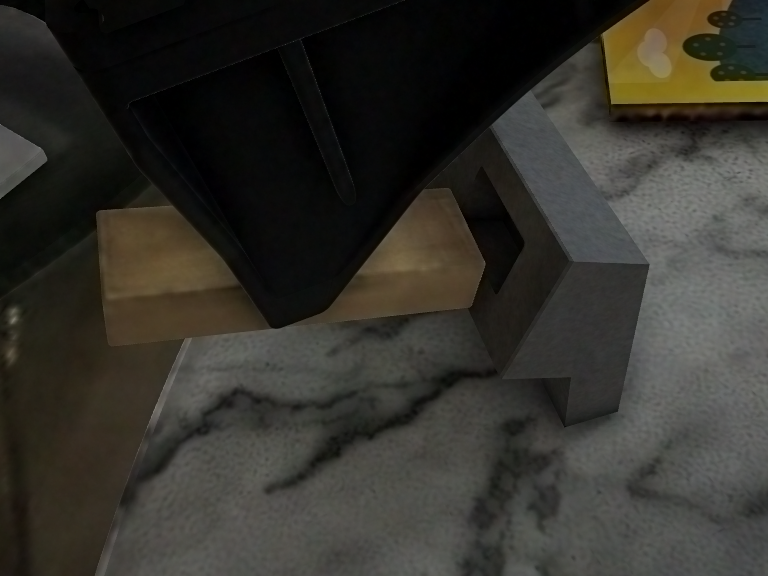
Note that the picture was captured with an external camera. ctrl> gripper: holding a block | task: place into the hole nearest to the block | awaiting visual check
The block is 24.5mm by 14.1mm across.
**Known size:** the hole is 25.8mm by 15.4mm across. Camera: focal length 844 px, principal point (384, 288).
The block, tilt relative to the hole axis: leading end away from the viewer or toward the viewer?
Toward

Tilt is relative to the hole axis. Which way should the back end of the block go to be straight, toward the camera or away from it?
Toward the camera, by 7°.

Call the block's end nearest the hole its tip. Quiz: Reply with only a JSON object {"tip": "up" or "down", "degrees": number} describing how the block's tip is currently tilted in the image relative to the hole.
{"tip": "up", "degrees": 7}

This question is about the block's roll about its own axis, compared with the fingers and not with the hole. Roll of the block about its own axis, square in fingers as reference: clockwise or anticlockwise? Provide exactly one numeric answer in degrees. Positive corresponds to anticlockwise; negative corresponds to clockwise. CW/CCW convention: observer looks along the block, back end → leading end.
-1

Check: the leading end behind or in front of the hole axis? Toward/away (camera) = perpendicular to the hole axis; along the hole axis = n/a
Behind

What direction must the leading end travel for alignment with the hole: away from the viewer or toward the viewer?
Toward

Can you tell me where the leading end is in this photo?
(461, 246)

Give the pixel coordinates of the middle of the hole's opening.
(488, 229)

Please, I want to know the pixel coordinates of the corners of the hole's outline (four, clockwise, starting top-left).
(481, 164), (525, 243), (496, 296), (456, 217)

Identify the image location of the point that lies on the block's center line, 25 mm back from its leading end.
(352, 255)

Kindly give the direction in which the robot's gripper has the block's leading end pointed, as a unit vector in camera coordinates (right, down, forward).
[0.95, -0.09, 0.29]

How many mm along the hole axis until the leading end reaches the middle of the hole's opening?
4.2 mm

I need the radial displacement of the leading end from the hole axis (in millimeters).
5.9

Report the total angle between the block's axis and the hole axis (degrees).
10
